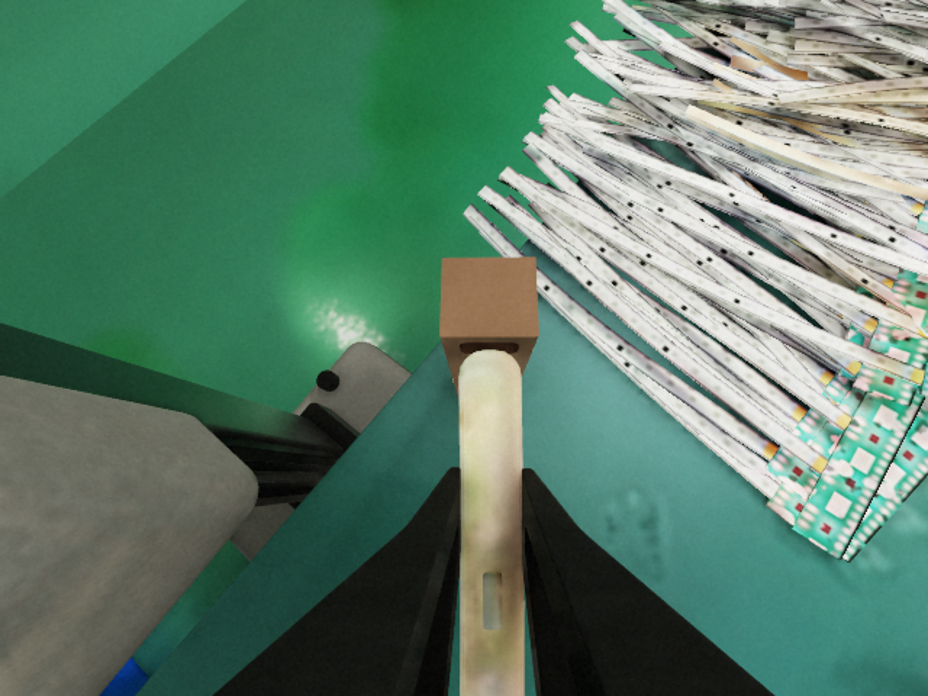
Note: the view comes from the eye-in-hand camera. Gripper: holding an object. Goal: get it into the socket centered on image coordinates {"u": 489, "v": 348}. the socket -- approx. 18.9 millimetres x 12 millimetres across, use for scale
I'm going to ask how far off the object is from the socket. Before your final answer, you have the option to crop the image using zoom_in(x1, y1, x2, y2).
zoom_in(220, 180, 690, 650)
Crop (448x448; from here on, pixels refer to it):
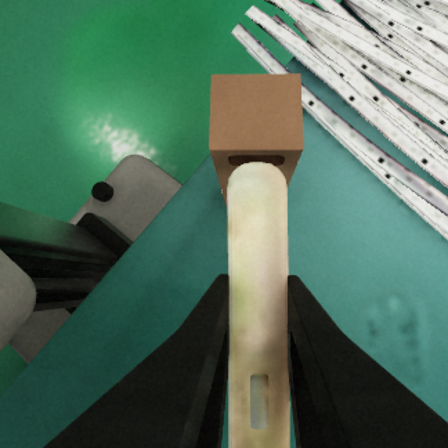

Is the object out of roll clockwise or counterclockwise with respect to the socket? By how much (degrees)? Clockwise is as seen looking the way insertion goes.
clockwise, 2°

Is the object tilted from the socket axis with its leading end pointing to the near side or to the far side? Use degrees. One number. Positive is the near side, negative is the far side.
15

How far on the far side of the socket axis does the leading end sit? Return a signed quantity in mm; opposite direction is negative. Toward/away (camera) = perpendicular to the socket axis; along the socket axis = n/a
-18.6

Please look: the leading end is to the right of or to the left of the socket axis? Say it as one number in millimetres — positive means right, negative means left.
0.1

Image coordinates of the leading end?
[256, 162]

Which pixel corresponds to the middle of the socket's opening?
[256, 160]

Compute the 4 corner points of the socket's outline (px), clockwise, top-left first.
[227, 155], [286, 155], [283, 165], [229, 165]

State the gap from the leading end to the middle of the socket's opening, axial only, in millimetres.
6.4 mm

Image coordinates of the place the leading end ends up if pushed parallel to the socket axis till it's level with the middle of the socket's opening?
[256, 141]
